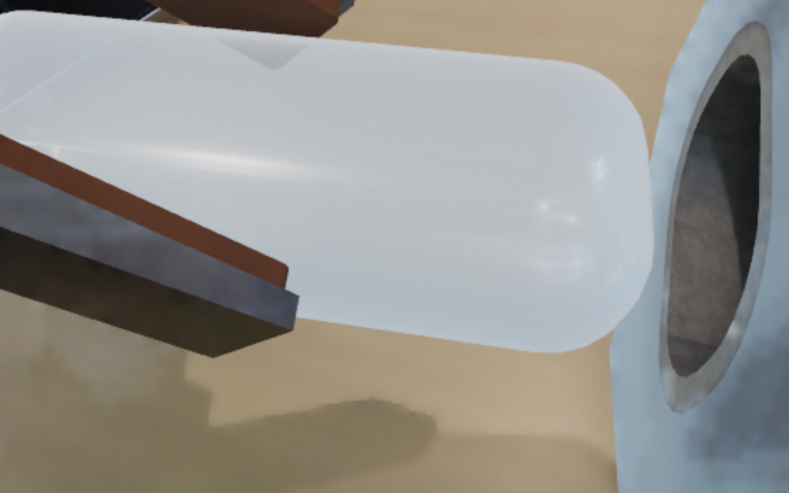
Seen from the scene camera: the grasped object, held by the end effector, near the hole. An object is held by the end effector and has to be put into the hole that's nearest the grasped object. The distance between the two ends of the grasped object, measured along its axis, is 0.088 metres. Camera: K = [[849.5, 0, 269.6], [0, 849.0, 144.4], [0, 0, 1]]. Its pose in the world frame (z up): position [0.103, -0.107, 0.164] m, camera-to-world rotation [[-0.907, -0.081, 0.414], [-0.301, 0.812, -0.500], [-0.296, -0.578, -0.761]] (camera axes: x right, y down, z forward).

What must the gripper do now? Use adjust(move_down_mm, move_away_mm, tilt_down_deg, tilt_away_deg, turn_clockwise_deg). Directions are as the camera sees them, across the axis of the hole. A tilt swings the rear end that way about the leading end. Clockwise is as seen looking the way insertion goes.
adjust(-1.9, -2.6, -6, 4, 0)
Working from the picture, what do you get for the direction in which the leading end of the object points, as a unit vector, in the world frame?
[-0.96, -0.13, -0.23]
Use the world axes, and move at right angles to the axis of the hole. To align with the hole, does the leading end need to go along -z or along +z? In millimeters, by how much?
3.1 mm +z
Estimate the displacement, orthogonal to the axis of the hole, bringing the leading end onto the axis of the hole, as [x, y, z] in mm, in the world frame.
[-0.7, -0.2, 3.1]
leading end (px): (642, 214)
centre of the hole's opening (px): (710, 212)
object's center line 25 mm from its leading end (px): (423, 188)
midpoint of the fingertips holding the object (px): (283, 155)
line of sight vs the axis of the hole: 76 degrees
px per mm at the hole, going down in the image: 9.0
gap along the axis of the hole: 6.2 mm
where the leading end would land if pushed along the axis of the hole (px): (700, 227)
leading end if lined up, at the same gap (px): (650, 199)
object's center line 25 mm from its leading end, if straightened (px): (427, 167)
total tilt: 7 degrees
